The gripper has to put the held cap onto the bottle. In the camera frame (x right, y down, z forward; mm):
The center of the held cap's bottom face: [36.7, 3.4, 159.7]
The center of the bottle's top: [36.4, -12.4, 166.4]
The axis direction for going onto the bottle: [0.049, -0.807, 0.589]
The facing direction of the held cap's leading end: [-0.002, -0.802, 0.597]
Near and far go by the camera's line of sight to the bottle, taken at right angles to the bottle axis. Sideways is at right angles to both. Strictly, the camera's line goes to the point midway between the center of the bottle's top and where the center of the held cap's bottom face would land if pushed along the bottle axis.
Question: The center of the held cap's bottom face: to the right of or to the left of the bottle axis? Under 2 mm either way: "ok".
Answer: ok
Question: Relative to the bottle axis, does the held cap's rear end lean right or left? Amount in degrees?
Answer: right, 3 deg
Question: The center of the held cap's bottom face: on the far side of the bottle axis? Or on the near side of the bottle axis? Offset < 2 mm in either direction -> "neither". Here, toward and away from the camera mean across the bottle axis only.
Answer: far side
